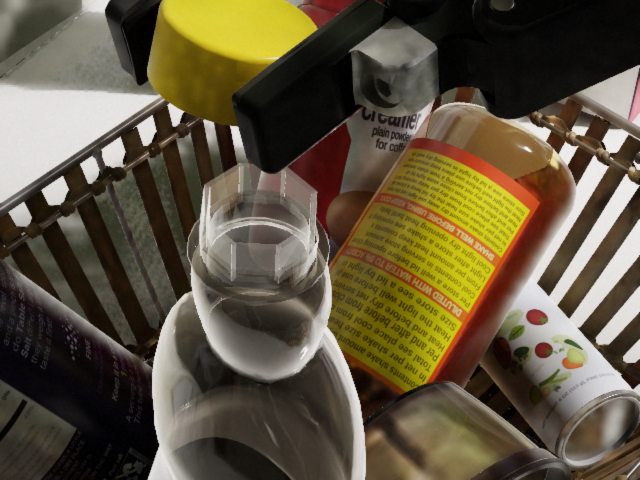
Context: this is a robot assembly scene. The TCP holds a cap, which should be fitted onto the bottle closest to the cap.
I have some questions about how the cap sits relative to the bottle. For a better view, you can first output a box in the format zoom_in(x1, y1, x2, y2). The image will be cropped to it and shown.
zoom_in(60, 0, 420, 360)
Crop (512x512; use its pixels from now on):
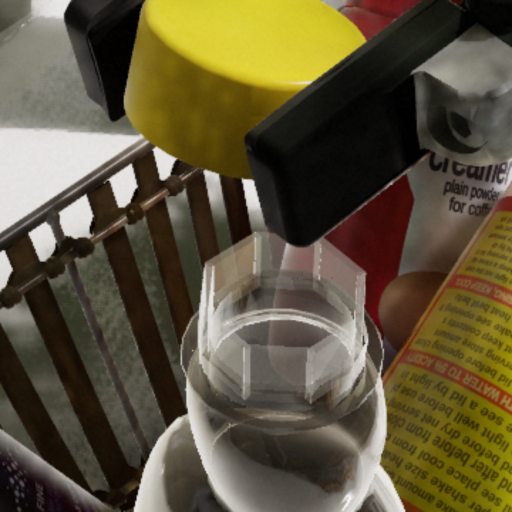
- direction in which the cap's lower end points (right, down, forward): [-0.23, 0.81, 0.54]
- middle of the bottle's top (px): [283, 290]
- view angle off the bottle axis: 43°
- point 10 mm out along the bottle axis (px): [284, 248]
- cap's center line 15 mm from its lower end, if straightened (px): [236, 43]
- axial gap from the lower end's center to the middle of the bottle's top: 41.2 mm
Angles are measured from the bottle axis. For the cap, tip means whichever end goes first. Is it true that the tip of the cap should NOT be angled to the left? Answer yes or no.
yes
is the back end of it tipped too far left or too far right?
right
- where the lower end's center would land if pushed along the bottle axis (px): [239, 309]
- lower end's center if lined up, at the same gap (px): [285, 103]
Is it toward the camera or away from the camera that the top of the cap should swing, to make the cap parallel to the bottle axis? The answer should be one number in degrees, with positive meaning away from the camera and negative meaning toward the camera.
-14
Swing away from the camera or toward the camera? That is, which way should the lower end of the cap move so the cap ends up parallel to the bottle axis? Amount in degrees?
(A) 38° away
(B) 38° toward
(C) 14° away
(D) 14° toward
C
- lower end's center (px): [237, 122]
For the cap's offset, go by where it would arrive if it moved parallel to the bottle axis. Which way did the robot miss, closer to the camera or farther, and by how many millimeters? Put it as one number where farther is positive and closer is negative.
-4.2 mm
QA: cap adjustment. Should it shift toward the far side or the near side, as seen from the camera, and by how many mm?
Far side, 4.2 mm
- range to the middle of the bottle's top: 33.1 cm
